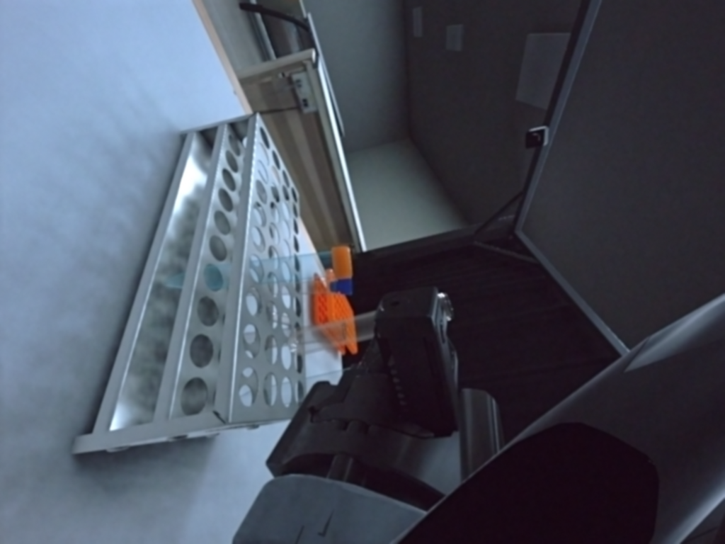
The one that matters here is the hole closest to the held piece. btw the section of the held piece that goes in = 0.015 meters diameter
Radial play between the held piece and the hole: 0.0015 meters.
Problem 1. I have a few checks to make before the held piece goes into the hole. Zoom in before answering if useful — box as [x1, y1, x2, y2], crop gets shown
[250, 270, 390, 410]
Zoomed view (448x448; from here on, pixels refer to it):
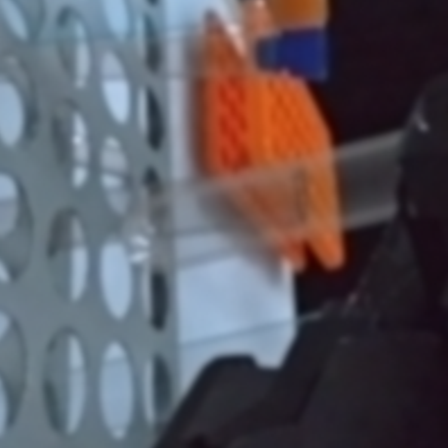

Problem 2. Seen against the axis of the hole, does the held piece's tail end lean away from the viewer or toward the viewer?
Toward

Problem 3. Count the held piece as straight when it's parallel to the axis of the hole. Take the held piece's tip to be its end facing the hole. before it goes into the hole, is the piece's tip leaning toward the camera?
no

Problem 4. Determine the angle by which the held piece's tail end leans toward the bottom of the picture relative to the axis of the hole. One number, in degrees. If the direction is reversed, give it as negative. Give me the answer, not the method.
-3

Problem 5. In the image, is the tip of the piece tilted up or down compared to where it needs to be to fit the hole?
down

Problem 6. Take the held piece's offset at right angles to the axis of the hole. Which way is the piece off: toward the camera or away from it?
Toward the camera, 2 mm.

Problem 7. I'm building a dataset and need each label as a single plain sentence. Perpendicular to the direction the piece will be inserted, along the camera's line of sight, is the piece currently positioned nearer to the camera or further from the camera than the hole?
It is positioned nearer to the camera.
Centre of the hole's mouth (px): [69, 253]
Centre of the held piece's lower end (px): [126, 241]
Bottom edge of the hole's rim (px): [74, 302]
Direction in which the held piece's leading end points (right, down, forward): [-0.96, 0.27, 0.13]
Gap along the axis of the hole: 12 mm
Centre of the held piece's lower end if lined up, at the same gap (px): [129, 242]
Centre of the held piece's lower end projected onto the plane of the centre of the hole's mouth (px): [65, 253]
